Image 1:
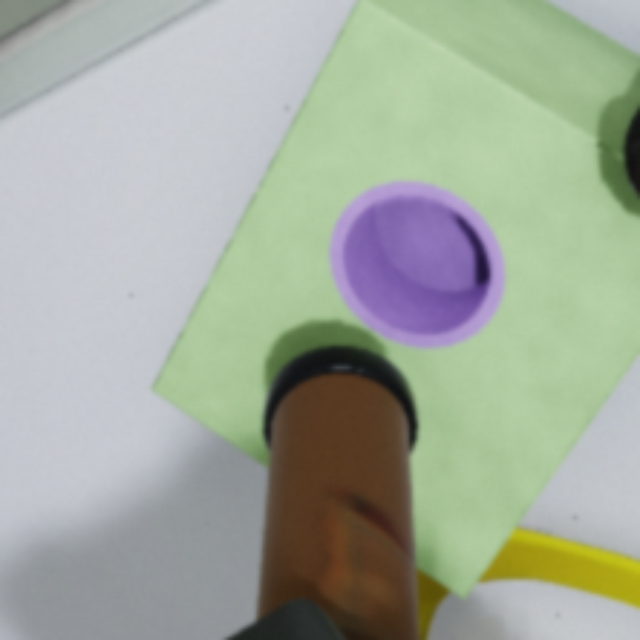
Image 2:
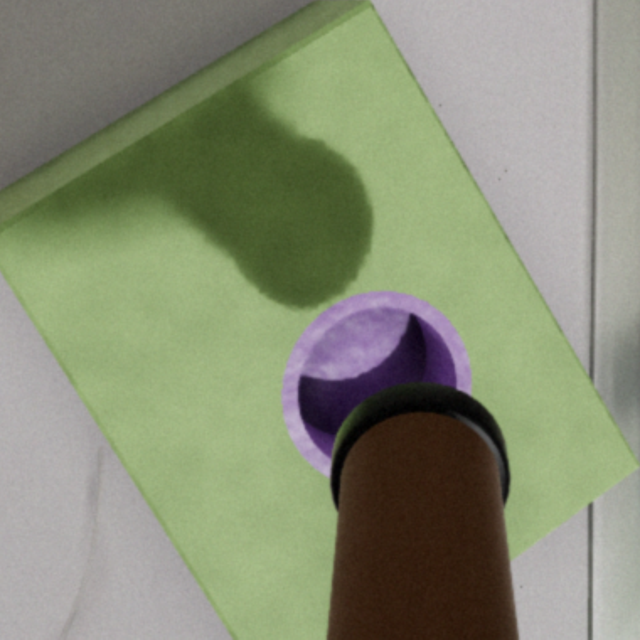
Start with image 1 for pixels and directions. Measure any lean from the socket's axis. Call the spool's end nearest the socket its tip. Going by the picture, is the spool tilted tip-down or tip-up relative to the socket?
tip-up

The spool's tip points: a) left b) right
a

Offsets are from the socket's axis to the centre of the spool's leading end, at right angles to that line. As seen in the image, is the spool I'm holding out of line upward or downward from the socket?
downward
